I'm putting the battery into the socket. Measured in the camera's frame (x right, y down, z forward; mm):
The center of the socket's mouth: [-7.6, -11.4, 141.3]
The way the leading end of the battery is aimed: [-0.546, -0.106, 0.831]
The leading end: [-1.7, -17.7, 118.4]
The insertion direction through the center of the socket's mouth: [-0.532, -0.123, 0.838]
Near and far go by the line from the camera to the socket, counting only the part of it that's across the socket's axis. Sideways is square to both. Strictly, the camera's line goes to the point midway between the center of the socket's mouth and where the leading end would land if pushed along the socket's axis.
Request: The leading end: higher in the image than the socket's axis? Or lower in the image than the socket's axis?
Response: higher
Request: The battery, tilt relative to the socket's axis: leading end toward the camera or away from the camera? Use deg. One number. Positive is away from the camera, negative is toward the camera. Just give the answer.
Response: -1
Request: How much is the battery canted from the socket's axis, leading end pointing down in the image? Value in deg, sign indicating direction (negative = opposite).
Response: 1
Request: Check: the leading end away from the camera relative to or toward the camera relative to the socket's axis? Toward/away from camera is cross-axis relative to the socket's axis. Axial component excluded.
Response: toward
